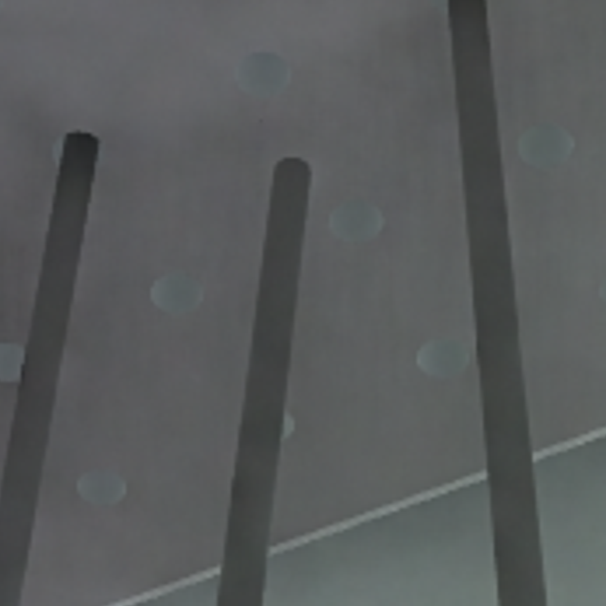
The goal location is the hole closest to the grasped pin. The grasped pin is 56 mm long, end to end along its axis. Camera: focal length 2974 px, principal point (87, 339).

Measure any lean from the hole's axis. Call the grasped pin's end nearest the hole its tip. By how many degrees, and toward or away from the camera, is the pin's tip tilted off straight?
4 degrees, away from the camera.
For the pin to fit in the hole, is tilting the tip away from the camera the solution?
No
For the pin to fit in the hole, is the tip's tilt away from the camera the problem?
Yes
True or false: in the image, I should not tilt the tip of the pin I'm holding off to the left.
False
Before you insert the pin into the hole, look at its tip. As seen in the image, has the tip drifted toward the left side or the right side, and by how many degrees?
The right side, 3 degrees
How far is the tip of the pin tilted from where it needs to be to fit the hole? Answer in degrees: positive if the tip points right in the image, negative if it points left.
+3°
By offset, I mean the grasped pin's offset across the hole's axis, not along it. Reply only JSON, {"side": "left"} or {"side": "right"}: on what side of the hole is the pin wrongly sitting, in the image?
{"side": "right"}
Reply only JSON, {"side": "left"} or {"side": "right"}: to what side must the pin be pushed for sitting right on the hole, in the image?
{"side": "left"}
